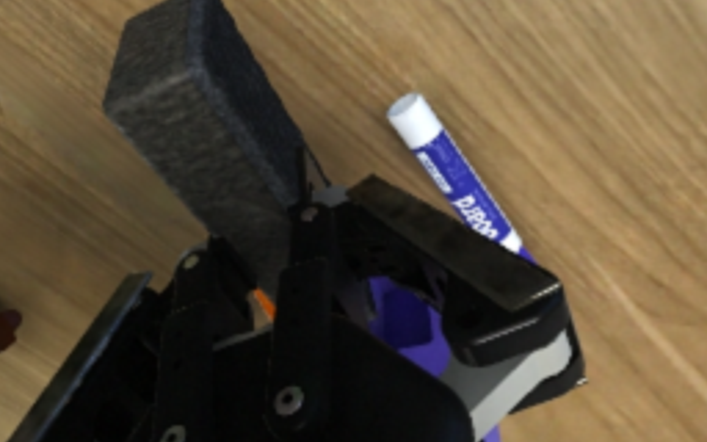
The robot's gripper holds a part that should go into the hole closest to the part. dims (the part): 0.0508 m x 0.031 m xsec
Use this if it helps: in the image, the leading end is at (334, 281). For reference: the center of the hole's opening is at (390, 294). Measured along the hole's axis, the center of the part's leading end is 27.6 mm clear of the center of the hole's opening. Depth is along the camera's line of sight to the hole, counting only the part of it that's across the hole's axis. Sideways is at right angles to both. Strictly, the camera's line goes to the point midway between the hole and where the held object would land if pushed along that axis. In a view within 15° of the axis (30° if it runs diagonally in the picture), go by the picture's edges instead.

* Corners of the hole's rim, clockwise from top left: (354, 254), (420, 238), (434, 343), (357, 357)
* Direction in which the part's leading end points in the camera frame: [0.41, 0.66, 0.63]
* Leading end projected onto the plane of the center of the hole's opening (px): (359, 313)
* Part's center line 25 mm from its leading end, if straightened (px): (308, 247)

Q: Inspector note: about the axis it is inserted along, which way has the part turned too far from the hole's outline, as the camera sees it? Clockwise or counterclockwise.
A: counterclockwise

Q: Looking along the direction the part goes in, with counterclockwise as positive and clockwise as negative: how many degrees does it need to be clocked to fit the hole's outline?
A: -10°

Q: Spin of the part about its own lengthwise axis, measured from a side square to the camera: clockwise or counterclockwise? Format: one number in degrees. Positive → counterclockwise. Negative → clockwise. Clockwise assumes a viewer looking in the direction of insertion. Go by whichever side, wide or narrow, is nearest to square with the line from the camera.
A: -20

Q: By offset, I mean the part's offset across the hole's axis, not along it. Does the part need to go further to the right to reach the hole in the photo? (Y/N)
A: Y

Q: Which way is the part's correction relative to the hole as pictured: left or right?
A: Right

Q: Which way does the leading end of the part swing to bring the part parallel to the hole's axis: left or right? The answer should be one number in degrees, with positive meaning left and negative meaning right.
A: -1
